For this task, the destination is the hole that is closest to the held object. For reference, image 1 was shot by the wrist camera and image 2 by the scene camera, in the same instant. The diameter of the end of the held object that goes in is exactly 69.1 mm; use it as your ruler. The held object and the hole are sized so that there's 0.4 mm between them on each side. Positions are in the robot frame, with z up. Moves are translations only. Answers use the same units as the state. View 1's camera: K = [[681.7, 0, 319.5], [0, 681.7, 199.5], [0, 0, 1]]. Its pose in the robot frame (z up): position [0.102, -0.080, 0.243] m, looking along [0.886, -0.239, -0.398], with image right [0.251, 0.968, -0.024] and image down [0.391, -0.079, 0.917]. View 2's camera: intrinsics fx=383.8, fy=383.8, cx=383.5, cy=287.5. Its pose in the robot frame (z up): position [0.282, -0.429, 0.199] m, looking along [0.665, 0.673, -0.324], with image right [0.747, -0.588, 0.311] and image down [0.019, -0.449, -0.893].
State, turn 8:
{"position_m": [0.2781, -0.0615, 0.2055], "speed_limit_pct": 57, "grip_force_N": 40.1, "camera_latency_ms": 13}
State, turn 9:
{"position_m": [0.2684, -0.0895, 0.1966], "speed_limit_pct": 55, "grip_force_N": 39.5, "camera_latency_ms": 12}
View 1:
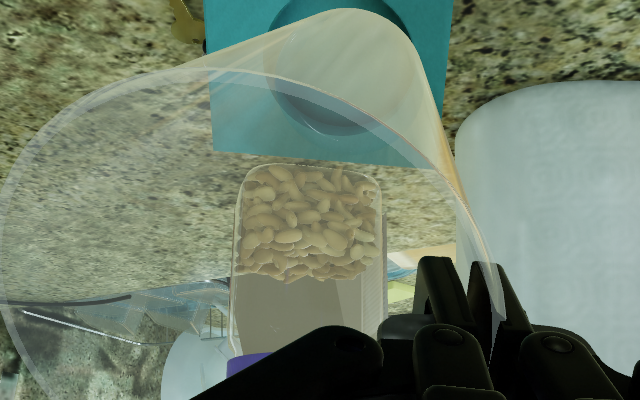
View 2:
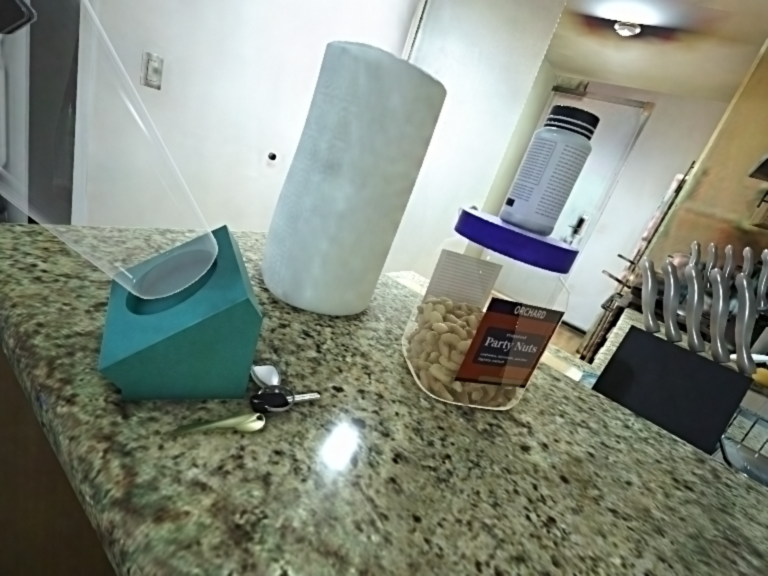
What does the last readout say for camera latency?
12 ms

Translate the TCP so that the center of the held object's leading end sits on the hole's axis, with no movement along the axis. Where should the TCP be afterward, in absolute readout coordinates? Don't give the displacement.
[0.2625, -0.0943, 0.1918]

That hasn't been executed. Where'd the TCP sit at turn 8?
[0.2781, -0.0615, 0.2055]
